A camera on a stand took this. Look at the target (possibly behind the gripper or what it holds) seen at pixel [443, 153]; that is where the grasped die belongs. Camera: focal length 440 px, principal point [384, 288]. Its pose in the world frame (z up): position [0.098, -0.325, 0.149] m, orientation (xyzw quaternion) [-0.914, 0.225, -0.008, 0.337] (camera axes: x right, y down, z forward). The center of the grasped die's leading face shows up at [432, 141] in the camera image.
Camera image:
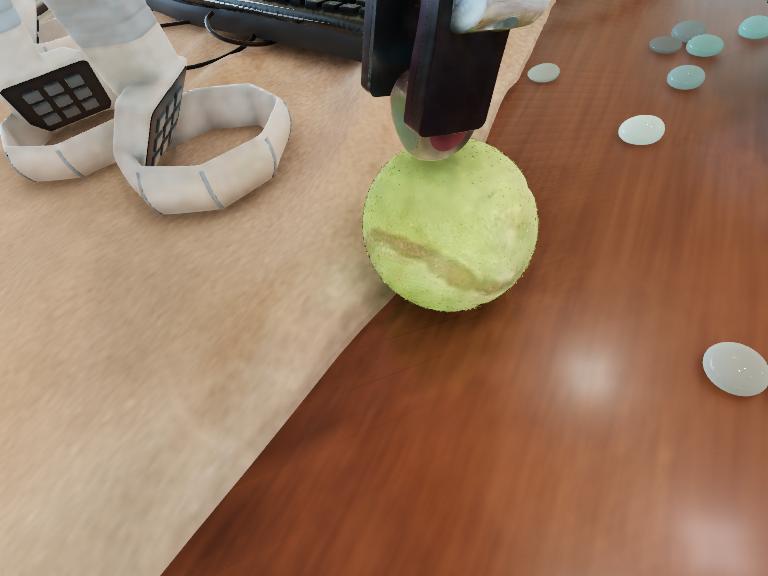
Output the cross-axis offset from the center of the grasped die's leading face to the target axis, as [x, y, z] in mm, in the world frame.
[3.7, 0.2, 0.0]

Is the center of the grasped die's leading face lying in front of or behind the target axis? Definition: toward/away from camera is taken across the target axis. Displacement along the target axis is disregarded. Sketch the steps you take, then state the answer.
Bottom at [432, 141], target at [443, 153]
Gap along the axis ≈ 5.9 mm
Pushed straight on, it lands at [433, 158]
Its miss has a component of 3.5 px toward the viewer
Scale that way ≈ 1.88 px/mm
Offset = 3.5 / 1.88 = 1.9 mm
So: In front
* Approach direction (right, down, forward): [0.14, 0.62, 0.77]
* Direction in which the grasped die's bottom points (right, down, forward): [0.15, 0.61, 0.78]
